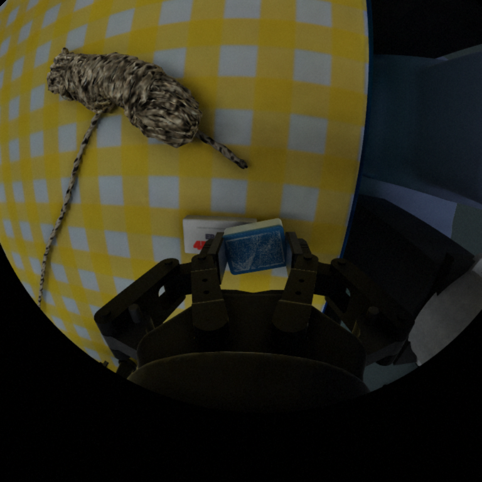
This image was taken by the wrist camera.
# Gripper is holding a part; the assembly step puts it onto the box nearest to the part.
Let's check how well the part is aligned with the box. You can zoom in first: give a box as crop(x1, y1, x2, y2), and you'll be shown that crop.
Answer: crop(120, 80, 390, 350)
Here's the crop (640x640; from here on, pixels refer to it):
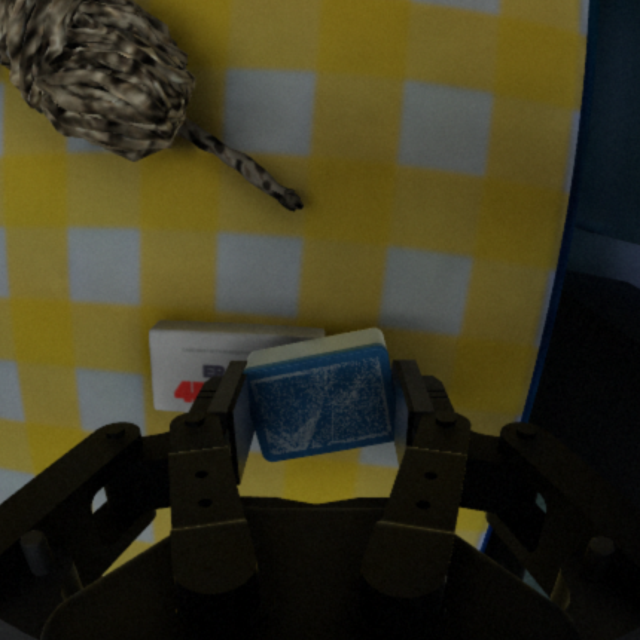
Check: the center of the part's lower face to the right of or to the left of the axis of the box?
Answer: Right
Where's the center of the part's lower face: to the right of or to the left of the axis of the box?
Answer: Right
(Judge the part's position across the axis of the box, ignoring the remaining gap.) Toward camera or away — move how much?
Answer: 8.5 mm away from the camera.
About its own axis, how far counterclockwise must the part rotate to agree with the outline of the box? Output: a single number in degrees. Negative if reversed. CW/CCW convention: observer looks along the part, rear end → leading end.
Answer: -15
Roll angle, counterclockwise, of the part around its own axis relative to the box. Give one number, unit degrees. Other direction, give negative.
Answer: 15
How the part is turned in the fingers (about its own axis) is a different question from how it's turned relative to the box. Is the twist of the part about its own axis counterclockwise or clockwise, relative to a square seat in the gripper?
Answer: Counterclockwise
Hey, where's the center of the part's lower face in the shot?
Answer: (323, 381)
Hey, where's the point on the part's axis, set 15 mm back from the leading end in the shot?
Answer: (322, 402)
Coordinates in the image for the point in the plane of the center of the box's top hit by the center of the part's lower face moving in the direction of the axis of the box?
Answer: (323, 374)
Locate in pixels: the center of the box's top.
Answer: (234, 376)
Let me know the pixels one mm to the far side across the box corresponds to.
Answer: 2.7
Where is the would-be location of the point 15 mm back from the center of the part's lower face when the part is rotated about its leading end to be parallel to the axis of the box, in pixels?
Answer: (322, 401)
